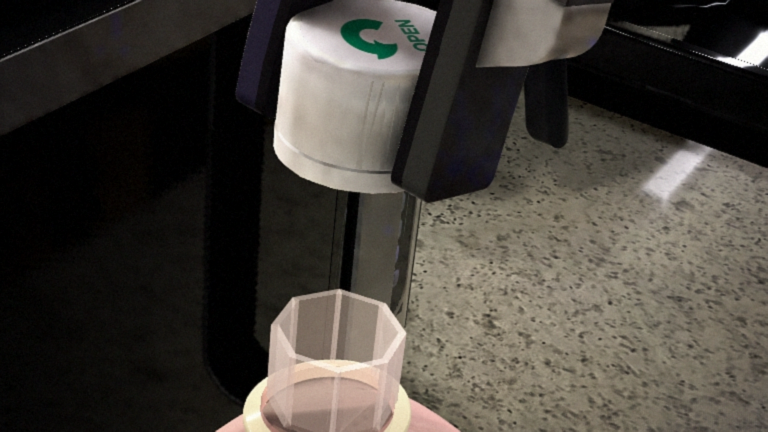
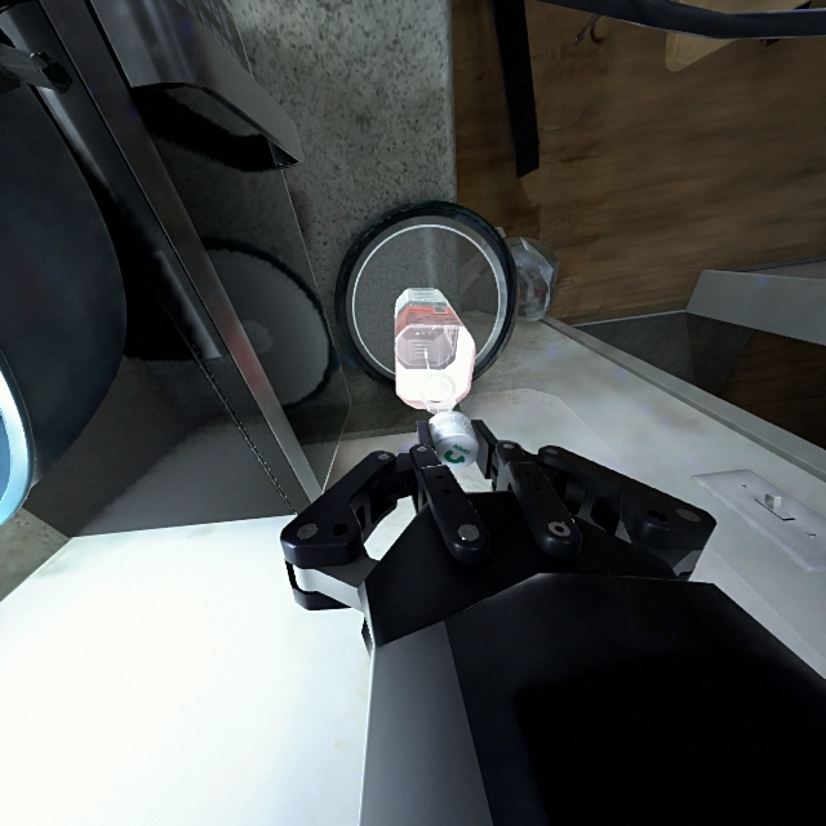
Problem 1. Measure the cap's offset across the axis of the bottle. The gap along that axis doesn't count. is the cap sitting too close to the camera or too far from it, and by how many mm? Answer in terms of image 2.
too close to the camera, 2.1 mm

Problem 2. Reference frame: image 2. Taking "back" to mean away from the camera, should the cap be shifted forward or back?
back
